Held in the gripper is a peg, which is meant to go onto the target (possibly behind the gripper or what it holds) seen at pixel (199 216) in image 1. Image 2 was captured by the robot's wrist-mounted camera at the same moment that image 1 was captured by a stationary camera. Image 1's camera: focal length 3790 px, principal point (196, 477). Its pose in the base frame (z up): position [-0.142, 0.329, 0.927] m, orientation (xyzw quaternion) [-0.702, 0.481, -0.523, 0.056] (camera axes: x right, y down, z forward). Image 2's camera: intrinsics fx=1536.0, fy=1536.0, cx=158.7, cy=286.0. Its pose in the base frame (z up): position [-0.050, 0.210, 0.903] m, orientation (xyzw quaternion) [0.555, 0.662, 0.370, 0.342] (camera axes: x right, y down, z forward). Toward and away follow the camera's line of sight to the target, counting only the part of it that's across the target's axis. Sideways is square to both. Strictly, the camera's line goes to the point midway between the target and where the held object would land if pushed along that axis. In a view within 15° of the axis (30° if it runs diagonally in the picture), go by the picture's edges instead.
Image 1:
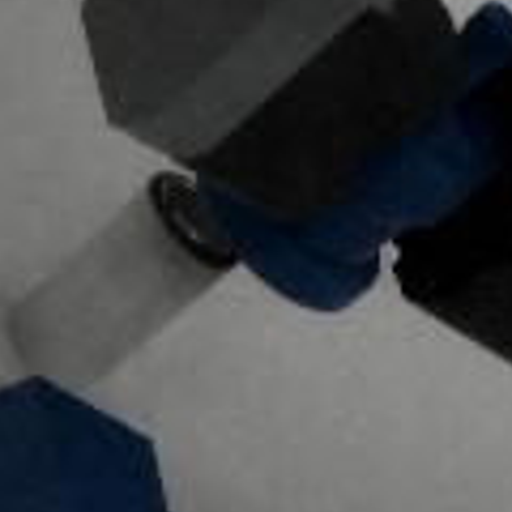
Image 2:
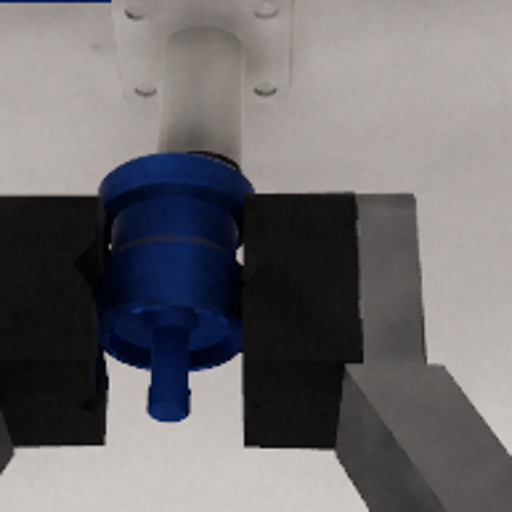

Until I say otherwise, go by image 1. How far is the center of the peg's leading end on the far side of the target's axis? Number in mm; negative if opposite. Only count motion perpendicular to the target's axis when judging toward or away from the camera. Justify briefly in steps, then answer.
Image 1: leading end at (270, 230), target at (199, 216)
Image 2: leading end at (176, 194), target at (199, 180)
Let g be the gap along the axis, d the offset away from image 1's camera, and s the offset downward in image 1
s ≈ 3.9 mm
In image 1 it looks 3.0 mm out along the axis: 0.91 g + 0.41 d = 3.0
In image 2 it looks -2.0 mm across the axis (right is positive): -0.57 d - 0.82 s = -2.0
Solving: g = 4.2 mm, d = -2.1 mm
Final answer: -2.1
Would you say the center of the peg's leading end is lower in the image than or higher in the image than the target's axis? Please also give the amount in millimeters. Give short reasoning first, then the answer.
Leading end at (270, 230), target at (199, 216)
Gap along the axis ≈ 4.2 mm
Pushed straight on, it lands at (228, 268)
Its miss has a component of 57.9 px toward the bottom of the picture
Scale that way ≈ 14.77 px/mm
Offset = 57.9 / 14.77 = 3.9 mm
Final answer: lower, 3.9 mm
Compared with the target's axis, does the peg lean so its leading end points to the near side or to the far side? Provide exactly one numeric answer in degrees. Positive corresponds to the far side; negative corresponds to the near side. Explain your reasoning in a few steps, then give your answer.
Leading end at (270, 230)
20 mm back along its center line: (482, 41)
If it were straight, that would be at (484, 41)
The difference has a component of 1.1 px to the near side
At about 5.08 px/mm, that's 1.1 / 5.08 = 0.2 mm
Its rear end leans asin(0.2 / 20) = 1° that way, so its leading end points to the far side
Final answer: 1
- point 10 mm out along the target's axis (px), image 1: (300, 125)
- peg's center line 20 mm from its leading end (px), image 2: (170, 391)
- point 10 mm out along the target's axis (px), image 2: (196, 271)
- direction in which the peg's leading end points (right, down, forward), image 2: [0.03, -0.87, 0.50]
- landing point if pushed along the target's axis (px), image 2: (178, 156)
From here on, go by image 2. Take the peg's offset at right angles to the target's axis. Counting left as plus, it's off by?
2.1 mm
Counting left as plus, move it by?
-2.1 mm
